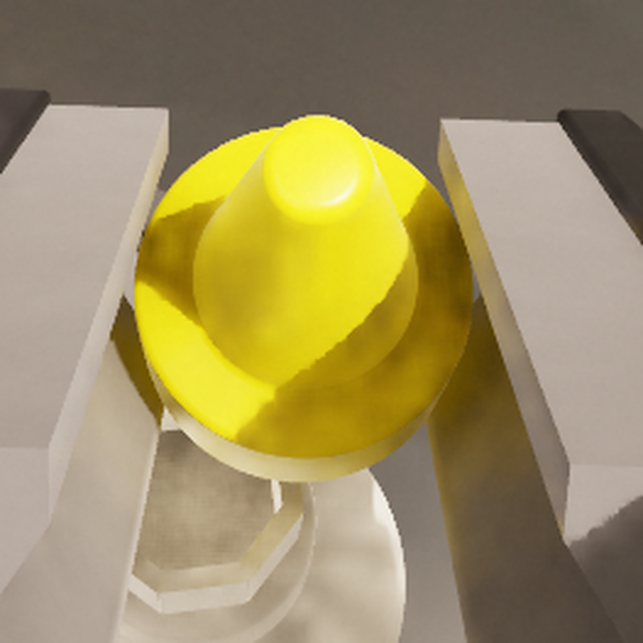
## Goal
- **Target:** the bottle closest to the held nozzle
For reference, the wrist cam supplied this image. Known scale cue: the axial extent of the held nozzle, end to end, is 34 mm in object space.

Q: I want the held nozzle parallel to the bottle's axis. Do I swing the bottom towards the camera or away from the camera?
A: towards
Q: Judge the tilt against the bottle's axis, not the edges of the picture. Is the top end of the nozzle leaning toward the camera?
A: Yes
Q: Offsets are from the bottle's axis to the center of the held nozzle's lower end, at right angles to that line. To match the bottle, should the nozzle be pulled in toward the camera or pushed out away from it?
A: Pulled in
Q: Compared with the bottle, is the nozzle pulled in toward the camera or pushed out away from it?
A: Pushed out
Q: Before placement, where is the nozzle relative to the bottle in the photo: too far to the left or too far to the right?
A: It's too far to the right.
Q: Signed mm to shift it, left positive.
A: 6.6 mm
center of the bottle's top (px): [189, 480]
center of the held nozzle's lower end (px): [299, 330]
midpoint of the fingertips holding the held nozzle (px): [299, 267]
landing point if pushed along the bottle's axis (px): [296, 353]
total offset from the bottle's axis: 11.3 mm
